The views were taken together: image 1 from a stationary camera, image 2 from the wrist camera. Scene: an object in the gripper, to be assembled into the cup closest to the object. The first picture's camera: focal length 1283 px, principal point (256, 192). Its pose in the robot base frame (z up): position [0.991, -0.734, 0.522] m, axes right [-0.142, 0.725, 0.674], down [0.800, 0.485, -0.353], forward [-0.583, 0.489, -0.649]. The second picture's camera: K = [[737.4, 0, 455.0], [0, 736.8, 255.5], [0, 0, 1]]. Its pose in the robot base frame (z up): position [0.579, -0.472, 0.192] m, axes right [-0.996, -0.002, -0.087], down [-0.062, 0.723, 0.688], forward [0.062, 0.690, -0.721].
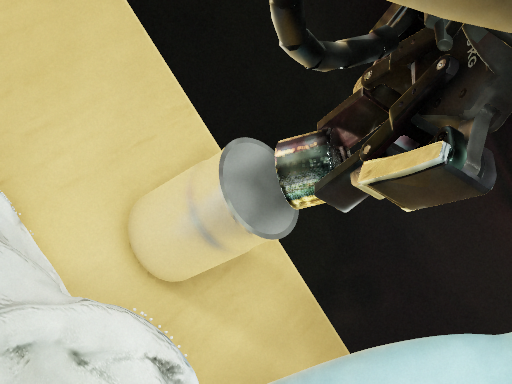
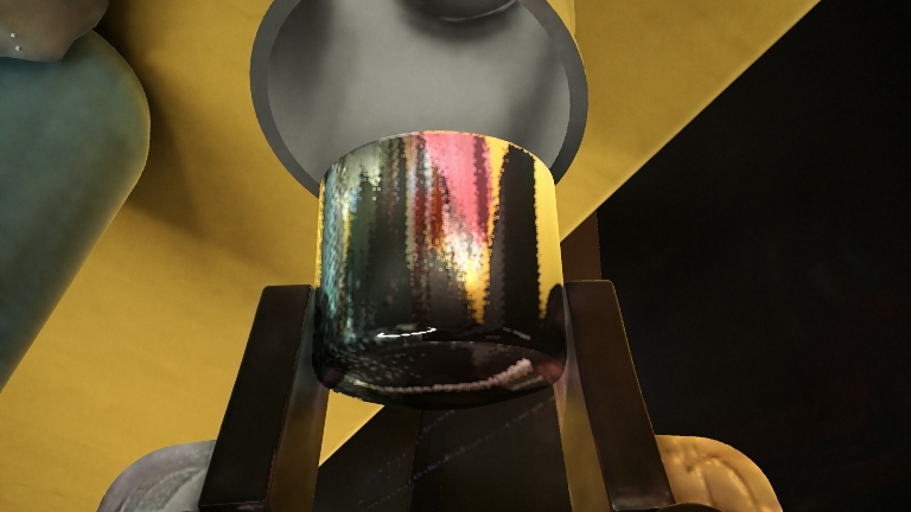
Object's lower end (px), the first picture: (288, 175)
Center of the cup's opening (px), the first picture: (259, 188)
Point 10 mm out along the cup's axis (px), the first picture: (272, 181)
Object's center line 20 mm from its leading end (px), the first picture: (323, 165)
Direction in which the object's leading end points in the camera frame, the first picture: [-0.90, 0.23, 0.36]
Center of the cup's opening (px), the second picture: (417, 109)
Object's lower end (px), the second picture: (437, 192)
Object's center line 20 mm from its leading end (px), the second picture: (439, 309)
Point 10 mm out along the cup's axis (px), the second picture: (410, 143)
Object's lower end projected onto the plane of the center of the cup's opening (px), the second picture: (447, 137)
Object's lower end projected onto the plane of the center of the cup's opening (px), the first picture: (268, 185)

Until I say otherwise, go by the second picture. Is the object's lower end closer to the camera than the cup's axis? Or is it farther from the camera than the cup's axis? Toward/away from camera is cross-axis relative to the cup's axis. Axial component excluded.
Farther

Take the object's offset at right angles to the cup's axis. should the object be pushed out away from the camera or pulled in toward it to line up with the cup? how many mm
pulled in toward the camera, 4 mm

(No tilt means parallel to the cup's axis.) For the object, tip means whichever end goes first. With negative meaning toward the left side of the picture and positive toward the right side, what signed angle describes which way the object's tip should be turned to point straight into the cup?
+9.8°

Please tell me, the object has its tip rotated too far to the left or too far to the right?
Too far to the left.

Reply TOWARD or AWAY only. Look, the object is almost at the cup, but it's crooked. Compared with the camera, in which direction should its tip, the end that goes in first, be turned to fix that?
AWAY

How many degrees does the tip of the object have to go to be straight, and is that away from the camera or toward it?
20.3°, away from the camera

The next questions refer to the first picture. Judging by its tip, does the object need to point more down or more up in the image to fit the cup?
down

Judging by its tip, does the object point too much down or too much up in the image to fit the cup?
up
